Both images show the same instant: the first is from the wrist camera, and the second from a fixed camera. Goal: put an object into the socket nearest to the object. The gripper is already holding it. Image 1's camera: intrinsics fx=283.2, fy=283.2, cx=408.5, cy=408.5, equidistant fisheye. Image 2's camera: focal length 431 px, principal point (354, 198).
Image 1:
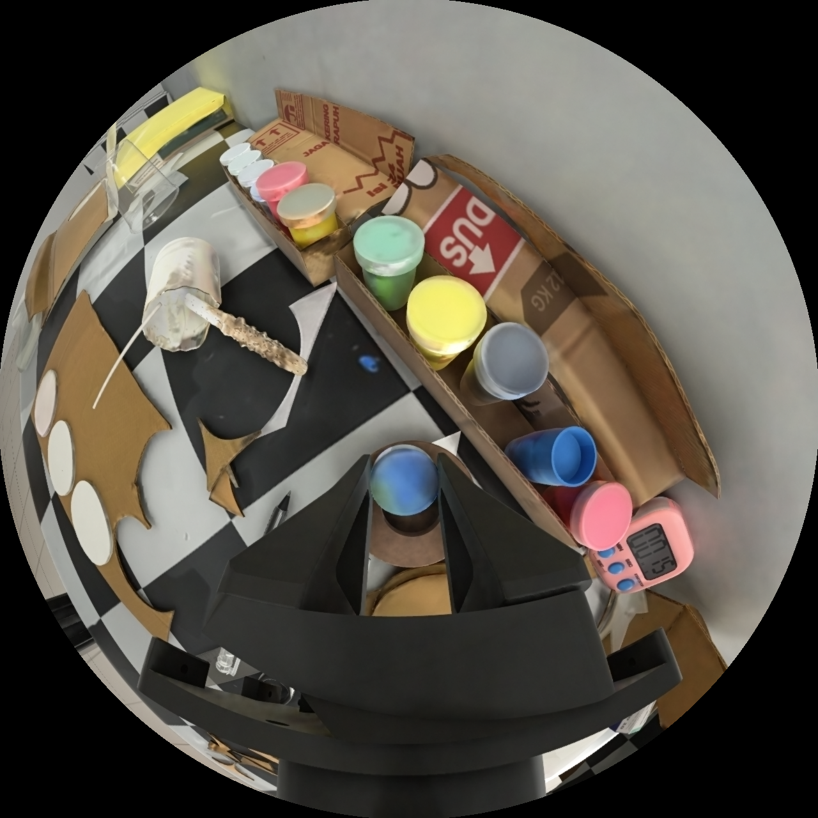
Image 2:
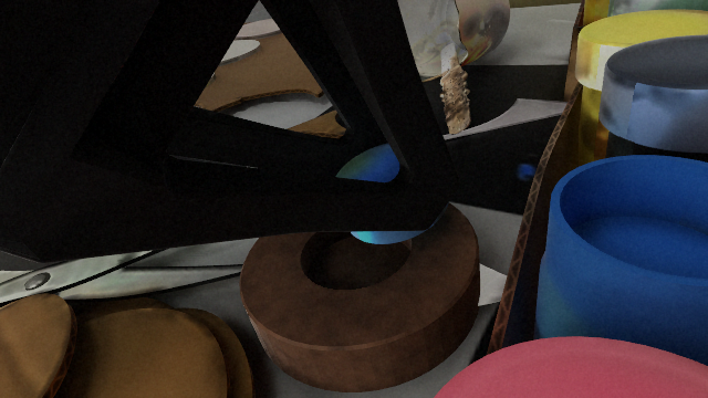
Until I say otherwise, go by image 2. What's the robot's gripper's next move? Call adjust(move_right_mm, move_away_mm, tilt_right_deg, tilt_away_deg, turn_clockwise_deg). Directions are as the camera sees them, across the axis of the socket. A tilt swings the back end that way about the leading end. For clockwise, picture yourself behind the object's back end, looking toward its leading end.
adjust(-12.8, -8.4, 9, 3, 0)
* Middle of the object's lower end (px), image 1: (403, 476)
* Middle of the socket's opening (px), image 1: (412, 506)
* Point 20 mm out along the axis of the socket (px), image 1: (416, 516)
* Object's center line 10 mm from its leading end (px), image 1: (404, 482)
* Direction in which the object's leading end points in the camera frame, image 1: [-0.05, -0.01, 1.00]
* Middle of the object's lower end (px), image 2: (396, 206)
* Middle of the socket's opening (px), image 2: (355, 248)
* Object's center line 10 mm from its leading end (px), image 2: (385, 177)
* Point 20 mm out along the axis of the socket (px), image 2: (339, 183)
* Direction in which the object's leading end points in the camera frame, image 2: [0.34, 0.76, 0.56]
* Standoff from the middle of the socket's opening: 4.6 mm
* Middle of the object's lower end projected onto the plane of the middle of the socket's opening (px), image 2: (398, 220)
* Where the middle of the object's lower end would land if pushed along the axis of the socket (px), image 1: (403, 475)
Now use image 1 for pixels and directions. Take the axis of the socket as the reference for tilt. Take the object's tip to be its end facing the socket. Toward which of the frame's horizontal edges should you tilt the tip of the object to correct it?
Toward the bottom edge
